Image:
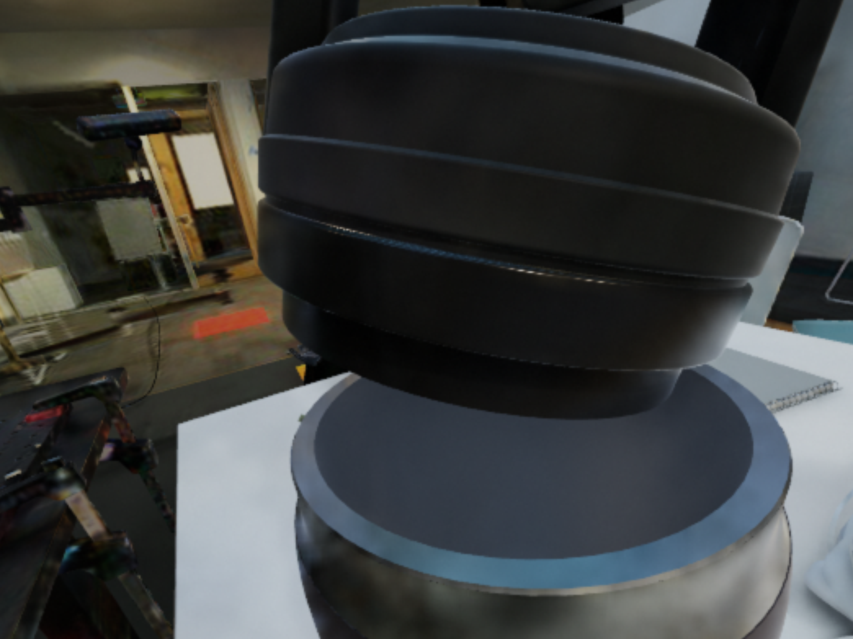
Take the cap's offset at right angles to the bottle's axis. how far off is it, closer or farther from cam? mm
farther, 9.8 mm

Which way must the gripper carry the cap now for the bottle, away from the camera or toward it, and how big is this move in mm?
Toward the camera, 9.8 mm.

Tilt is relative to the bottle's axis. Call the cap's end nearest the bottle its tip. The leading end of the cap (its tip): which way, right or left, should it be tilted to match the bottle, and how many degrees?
Right, 15.7°

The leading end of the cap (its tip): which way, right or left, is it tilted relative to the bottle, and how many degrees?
Left, 15.7°

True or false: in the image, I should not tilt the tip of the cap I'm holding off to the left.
True

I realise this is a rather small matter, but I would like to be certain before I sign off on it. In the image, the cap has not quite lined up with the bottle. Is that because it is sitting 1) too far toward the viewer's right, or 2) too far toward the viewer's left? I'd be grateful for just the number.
2

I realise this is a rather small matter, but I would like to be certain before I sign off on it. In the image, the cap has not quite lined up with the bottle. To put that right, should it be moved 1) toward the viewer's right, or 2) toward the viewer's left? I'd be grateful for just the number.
1

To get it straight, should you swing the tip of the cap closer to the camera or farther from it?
farther
